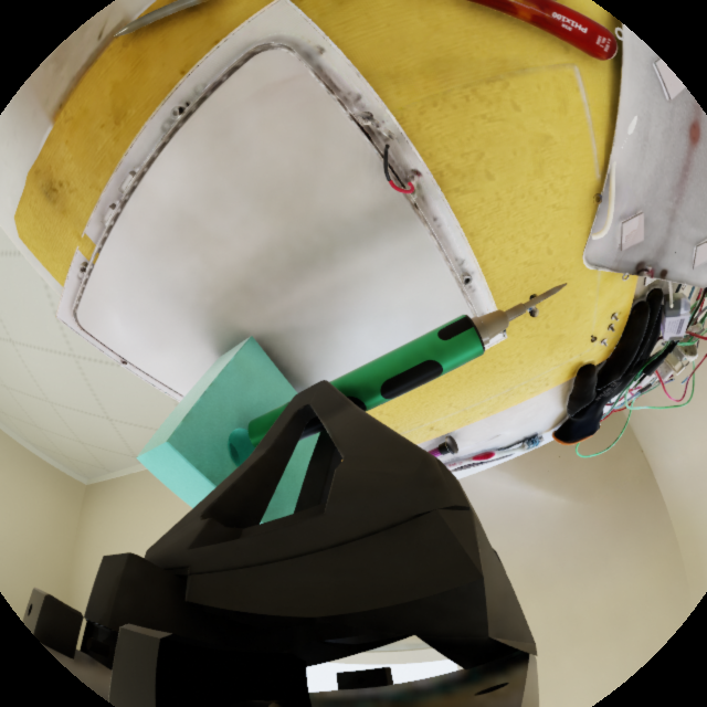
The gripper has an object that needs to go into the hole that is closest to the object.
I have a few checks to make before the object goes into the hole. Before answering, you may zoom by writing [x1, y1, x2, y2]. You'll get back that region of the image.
[130, 310, 350, 530]
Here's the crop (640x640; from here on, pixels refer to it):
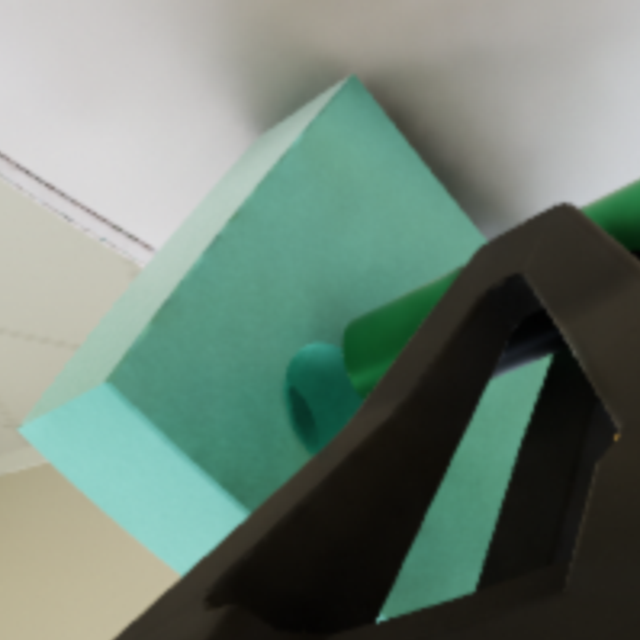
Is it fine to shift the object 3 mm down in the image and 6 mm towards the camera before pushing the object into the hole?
Not yet. Swing the object's rear end 6 degrees towards the camera, pivoting on its leading end. Then make that move, and guide it straight in.
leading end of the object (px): (375, 367)
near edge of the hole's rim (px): (290, 423)
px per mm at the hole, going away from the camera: 4.8
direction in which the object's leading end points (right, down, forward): [-0.87, 0.45, 0.22]
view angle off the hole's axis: 45 degrees
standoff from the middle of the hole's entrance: 5 mm
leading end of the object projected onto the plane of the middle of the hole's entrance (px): (355, 375)
